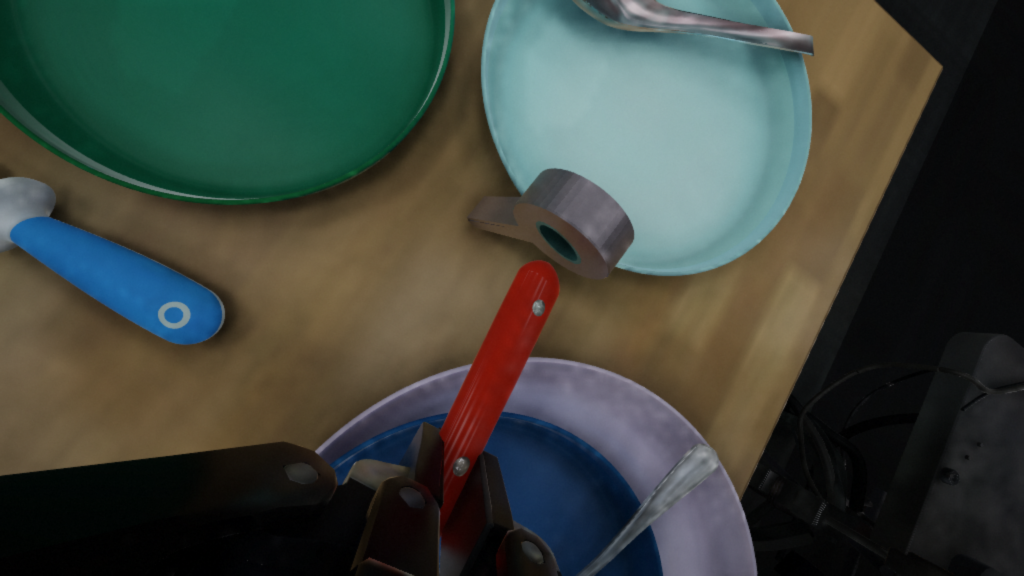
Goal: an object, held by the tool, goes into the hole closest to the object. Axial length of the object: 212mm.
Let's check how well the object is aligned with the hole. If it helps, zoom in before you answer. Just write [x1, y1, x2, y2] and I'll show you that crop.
[420, 170, 730, 480]
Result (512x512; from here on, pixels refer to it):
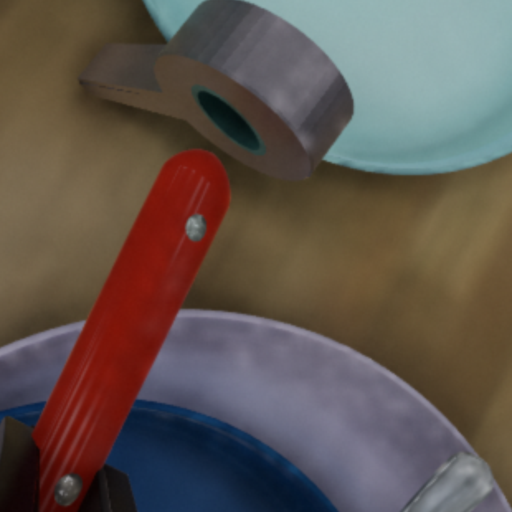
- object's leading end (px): [212, 154]
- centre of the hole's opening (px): [228, 121]
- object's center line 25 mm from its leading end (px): [158, 260]
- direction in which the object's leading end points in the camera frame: [0.45, -0.85, 0.28]
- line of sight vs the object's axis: 68°
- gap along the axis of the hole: 7.9 mm
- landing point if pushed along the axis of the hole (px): [234, 125]

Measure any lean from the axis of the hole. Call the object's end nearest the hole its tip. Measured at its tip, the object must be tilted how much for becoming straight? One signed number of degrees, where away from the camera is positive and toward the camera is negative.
-7°

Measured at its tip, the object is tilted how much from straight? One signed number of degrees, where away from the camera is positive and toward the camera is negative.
+7°

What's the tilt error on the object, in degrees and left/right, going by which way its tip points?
10° left

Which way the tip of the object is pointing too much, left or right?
It points too much to the left.

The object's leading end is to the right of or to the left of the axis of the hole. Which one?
right
